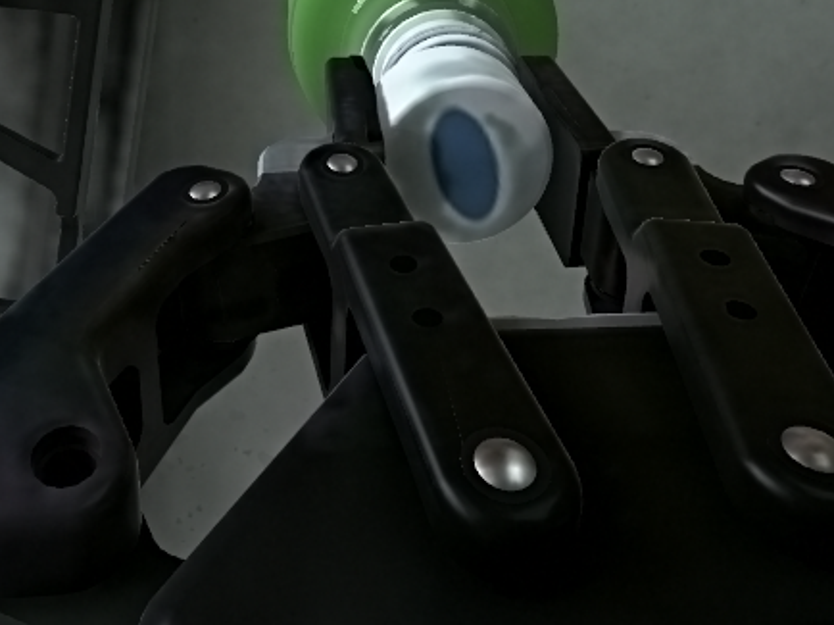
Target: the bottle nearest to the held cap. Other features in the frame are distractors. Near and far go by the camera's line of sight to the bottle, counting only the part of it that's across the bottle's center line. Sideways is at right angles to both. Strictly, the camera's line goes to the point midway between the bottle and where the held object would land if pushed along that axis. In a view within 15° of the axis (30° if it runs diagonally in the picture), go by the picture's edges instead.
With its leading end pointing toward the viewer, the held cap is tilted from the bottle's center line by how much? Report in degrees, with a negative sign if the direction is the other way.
+4
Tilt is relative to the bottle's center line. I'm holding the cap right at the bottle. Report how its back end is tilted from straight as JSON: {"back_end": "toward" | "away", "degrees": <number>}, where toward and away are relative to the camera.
{"back_end": "away", "degrees": 4}
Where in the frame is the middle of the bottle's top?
[455, 106]
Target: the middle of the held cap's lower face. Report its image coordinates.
[445, 125]
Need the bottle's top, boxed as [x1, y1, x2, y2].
[386, 39, 525, 171]
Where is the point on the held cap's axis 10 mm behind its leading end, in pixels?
[456, 148]
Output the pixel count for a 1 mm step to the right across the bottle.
5.4
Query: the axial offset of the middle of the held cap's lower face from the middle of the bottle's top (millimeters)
6.7 mm
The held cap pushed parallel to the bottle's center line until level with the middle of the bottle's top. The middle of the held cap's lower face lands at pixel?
[440, 113]
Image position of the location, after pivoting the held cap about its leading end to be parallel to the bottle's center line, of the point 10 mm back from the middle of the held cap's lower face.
[454, 144]
